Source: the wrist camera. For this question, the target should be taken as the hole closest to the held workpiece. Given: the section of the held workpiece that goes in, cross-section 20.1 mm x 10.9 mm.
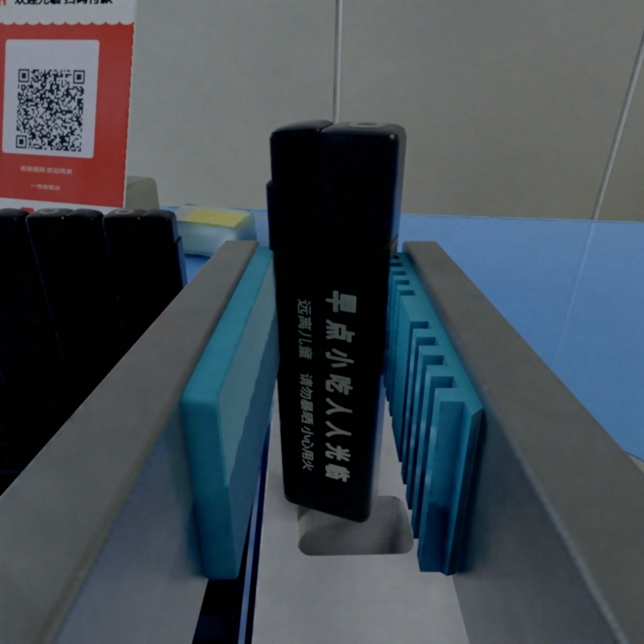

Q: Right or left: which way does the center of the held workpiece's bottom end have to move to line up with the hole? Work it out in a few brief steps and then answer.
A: Leading end at x=331, y=495, hole at x=353, y=523
Gap along the axis ≈ 2.2 mm
Pushed straight in, it lands at x=330, y=502
Its miss has a component of 24.0 px left
Scale that way ≈ 4.49 px/mm
Offset = 24.0 / 4.49 = 5.3 mm
Answer: Right
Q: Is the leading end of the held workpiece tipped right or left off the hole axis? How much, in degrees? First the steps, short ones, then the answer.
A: Leading end at x=331, y=495
50 mm back along its center line: x=333, y=298
If it were straight, that would be at x=338, y=293
The difference has a component of 4.7 px left
At about 5.67 px/mm, that's 4.7 / 5.67 = 0.8 mm
Its tail end leans asin(0.8 / 50) = 1° that way, so its leading end points right
Answer: 1° right
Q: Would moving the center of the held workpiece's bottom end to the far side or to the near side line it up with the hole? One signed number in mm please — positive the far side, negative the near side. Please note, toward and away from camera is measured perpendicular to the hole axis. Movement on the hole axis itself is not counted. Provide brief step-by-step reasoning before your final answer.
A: Leading end at x=331, y=495, hole at x=353, y=523
Gap along the axis ≈ 2.2 mm
Pushed straight in, it lands at x=330, y=502
Its miss has a component of 19.3 px to the far side
Scale that way ≈ 3.63 px/mm
Offset = 19.3 / 3.63 = 5.3 mm
Answer: -5.3
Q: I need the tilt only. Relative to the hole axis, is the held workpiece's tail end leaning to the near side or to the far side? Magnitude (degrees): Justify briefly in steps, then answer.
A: If it were straight, the held workpiece would be seen about 43° from end-on
It's seen about 40° from end-on
Its tail end leans 43 - 40 = 3° to the near side, so its leading end points to the far side
Answer: 3° to the near side
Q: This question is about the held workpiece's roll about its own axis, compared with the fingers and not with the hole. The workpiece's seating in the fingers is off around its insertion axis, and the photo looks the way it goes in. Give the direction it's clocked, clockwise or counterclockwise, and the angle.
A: clockwise, 19°
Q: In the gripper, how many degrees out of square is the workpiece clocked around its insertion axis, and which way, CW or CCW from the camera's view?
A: 19° CW
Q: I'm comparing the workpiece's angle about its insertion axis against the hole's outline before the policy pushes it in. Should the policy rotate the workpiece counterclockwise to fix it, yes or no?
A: Yes.
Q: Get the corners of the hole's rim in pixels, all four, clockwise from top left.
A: x=297, y=497, x=403, y=495, x=417, y=553, x=296, y=556
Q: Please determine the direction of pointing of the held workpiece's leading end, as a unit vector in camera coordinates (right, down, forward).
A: [0.00, 0.87, 0.50]
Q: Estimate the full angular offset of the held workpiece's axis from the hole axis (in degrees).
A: 3
